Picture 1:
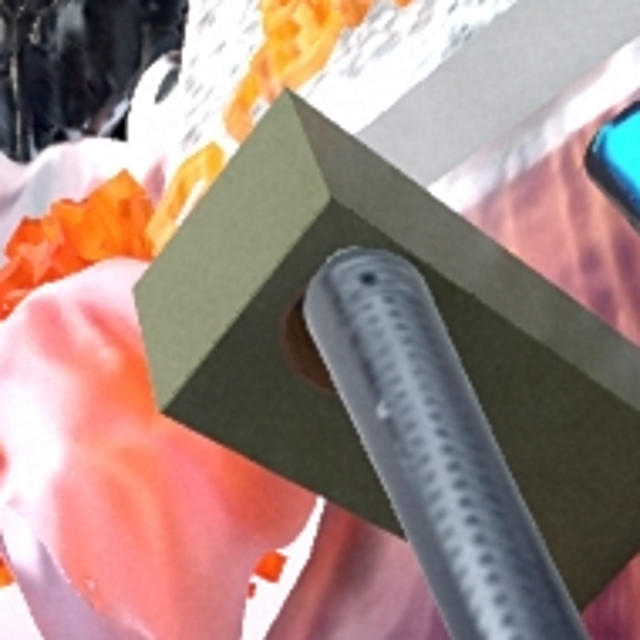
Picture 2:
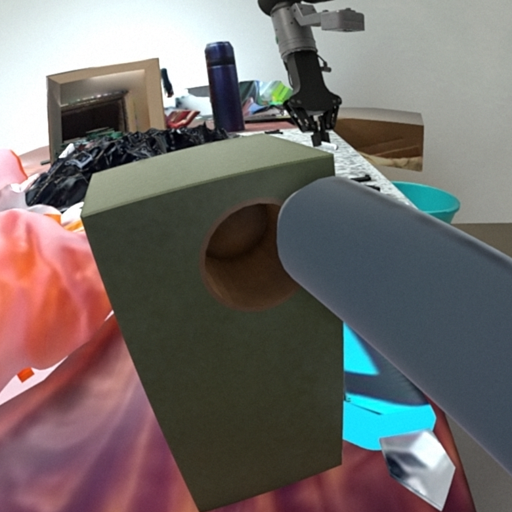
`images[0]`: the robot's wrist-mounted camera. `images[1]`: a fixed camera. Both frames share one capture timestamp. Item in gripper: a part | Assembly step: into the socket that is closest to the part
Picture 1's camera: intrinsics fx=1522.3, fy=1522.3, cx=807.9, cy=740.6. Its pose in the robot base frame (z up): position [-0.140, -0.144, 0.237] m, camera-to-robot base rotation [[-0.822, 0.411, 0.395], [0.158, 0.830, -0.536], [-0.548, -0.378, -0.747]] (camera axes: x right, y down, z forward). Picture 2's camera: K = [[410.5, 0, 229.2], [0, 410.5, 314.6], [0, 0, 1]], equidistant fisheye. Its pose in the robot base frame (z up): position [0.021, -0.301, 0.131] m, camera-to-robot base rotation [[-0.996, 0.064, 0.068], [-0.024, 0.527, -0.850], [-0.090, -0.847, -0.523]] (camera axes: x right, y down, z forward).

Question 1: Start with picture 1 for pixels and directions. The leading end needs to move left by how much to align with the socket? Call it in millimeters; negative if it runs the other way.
+4.7
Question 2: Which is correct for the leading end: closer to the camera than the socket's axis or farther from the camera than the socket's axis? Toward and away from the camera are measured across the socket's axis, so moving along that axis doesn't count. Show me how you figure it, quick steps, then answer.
Picture 1: leading end at (357, 281), socket at (351, 335)
Picture 2: leading end at (307, 219), socket at (260, 257)
Let g be the gap along the axis, d the offset away from picture 1's camera, and s the offset to the right in picture 1
s ≈ 4.7 mm
In picture 1 it looks -9.0 mm out along the axis: 0.52 g + 0.85 d - 0.01 s = -9.0
In picture 2 it looks 13.2 mm across the axis (right is positive): -0.9 d + 0.45 s = 13.2
Solving: g = 2.9 mm, d = -12.3 mm
Final answer: closer
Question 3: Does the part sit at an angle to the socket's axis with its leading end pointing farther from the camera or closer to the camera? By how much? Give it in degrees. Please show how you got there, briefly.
Leading end at (357, 281)
50 mm back along its center line: (414, 422)
If it were straight, that would be at (415, 427)
The difference has a component of 4.8 px closer to the camera
At about 5.05 px/mm, that's 4.8 / 5.05 = 1.0 mm
Its back end leans asin(1.0 / 50) = 1° that way, so its leading end points farther from the camera
Final answer: farther, 1°
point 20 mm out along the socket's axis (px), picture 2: (294, 298)
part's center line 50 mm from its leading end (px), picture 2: (476, 340)
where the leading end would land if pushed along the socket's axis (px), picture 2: (301, 215)
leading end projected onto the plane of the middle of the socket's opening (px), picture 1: (353, 272)
